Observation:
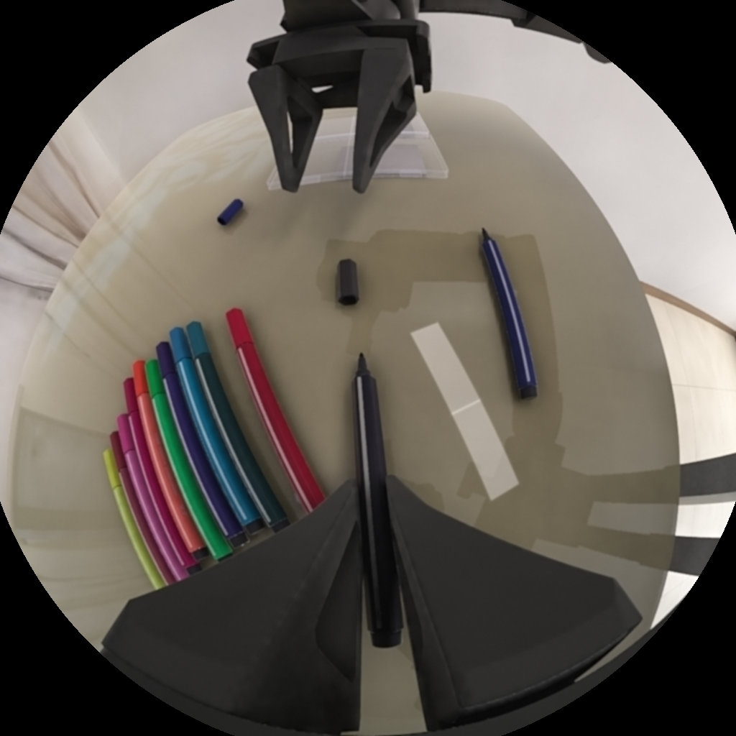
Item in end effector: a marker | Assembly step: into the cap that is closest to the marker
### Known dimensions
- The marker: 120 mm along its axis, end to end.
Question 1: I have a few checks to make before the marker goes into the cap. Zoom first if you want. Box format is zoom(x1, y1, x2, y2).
zoom(250, 250, 430, 430)
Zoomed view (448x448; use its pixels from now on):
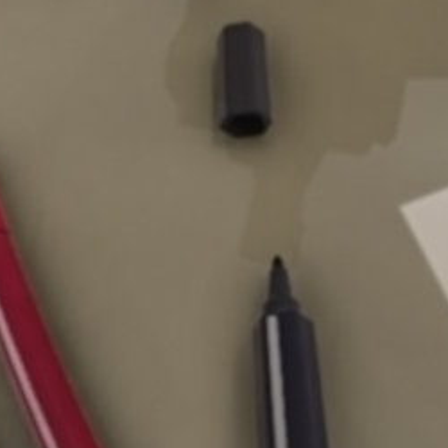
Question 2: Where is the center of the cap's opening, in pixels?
(246, 125)
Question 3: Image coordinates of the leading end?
(276, 255)
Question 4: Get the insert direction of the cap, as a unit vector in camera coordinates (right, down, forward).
[-0.09, -0.93, 0.35]
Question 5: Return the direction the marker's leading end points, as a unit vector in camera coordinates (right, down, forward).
[-0.08, -0.75, 0.66]
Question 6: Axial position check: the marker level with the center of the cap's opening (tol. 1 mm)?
no
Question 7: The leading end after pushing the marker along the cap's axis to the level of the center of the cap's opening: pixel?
(265, 122)
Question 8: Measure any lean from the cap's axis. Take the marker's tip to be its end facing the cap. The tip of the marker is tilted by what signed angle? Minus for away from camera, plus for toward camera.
-20°
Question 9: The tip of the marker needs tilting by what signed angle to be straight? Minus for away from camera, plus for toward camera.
+20°
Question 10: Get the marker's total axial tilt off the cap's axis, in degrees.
20
